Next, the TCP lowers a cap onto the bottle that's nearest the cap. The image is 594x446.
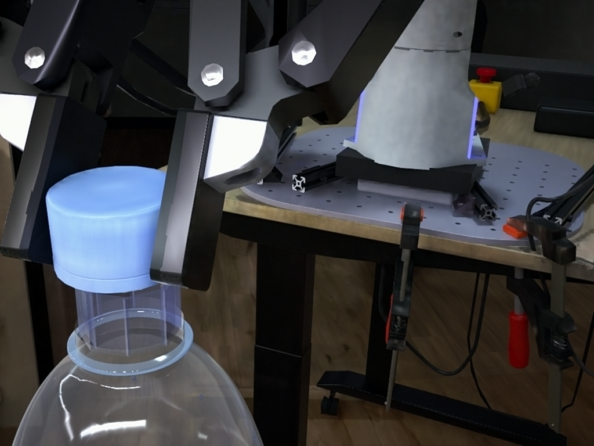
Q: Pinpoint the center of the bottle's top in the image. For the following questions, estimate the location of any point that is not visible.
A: (127, 276)

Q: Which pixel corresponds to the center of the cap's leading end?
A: (121, 260)

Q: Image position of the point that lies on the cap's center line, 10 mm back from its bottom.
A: (118, 222)

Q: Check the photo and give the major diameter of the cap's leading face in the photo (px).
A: 132

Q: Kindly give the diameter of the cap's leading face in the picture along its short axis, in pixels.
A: 61

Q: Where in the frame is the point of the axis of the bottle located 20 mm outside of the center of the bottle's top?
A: (123, 198)

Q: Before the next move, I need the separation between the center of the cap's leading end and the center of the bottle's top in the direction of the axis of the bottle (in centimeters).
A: 0.5

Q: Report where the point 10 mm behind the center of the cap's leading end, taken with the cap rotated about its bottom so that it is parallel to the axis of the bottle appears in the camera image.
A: (119, 220)

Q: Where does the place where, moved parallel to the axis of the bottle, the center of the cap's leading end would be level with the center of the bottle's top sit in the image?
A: (123, 279)

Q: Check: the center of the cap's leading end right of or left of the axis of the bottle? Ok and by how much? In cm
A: 0.1 cm left

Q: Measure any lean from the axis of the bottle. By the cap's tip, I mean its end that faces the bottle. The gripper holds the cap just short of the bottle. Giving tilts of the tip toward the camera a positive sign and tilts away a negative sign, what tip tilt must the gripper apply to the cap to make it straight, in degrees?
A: +5°

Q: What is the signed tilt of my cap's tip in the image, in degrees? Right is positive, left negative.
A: 2°

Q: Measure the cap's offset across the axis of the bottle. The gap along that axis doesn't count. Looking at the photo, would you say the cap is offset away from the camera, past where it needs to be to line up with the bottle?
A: No

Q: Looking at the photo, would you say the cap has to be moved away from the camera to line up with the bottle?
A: Yes
